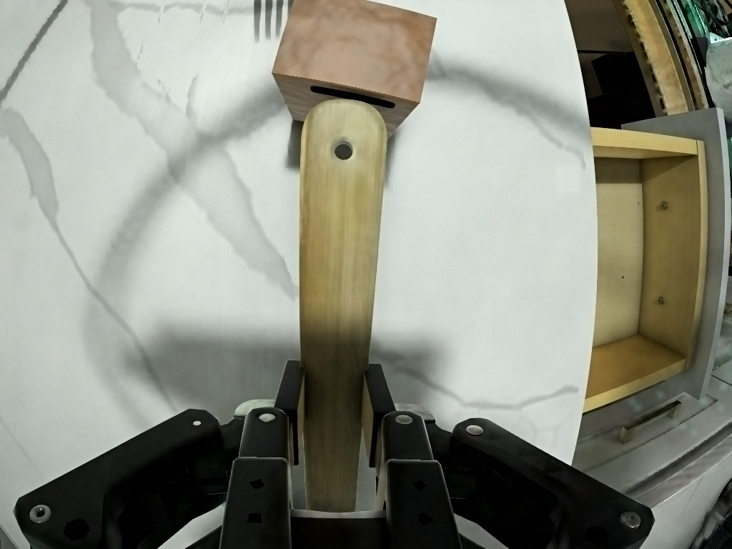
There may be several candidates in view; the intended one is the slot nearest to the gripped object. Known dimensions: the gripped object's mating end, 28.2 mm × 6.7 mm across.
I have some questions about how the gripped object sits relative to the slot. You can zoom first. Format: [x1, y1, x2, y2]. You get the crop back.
[130, 0, 530, 400]
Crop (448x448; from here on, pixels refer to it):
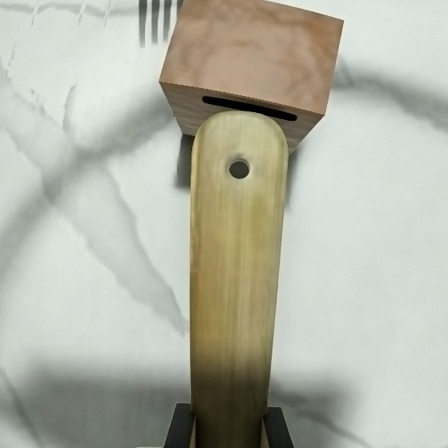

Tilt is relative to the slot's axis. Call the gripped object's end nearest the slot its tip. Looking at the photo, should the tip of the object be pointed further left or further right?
It should be pointed further right.

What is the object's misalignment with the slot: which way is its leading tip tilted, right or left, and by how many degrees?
Left, 8 degrees

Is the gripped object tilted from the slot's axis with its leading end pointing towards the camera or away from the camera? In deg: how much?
Towards, 1°

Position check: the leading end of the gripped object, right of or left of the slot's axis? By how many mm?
Left, 2 mm

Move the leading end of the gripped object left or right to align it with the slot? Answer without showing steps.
Right

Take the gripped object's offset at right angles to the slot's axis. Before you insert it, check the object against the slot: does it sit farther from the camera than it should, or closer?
Closer

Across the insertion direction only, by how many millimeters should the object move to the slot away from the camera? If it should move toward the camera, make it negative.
+4 mm

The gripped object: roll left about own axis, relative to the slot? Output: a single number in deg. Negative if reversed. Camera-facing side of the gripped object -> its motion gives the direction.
0
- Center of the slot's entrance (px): [249, 108]
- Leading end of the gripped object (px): [242, 112]
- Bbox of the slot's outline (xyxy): [201, 96, 297, 120]
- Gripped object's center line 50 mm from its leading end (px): [232, 276]
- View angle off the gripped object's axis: 75°
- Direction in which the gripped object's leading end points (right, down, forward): [0.06, -0.98, -0.20]
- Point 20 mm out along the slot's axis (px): [235, 168]
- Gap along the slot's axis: 3 mm
